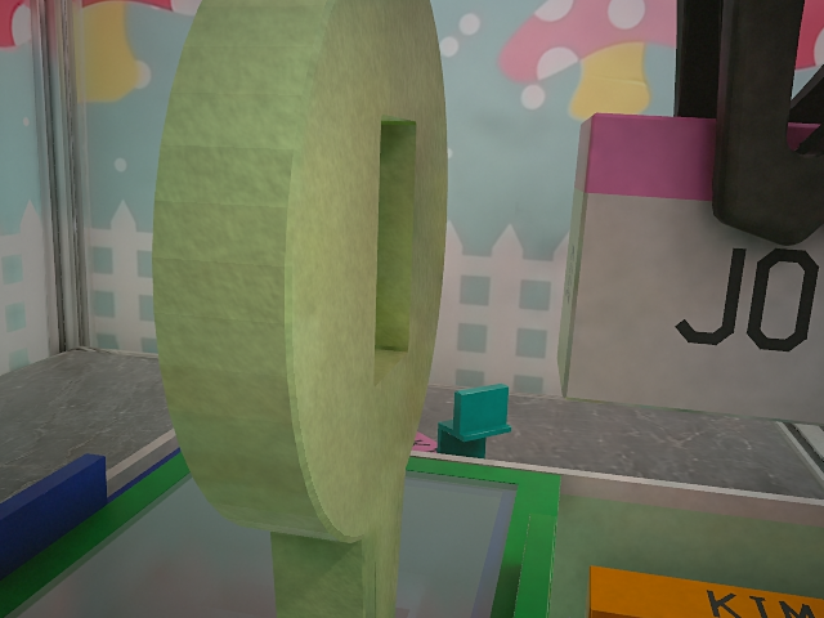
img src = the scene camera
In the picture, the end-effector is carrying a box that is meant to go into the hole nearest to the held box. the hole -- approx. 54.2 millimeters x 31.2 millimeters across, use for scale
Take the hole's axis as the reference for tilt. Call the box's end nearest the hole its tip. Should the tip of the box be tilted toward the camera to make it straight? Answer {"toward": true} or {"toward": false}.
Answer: {"toward": false}
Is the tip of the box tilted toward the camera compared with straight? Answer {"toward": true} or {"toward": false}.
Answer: {"toward": true}
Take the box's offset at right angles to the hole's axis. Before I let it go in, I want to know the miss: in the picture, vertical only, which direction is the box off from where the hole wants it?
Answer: Up
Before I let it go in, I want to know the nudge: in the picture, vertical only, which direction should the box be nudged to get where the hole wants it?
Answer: Down
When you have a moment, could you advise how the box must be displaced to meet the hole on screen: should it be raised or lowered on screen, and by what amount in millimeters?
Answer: Lowered, 1.2 mm
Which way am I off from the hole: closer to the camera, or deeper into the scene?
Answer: Closer to the camera.
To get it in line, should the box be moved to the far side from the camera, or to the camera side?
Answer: To the far side from the camera, 3.2 mm.
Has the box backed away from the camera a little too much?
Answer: No
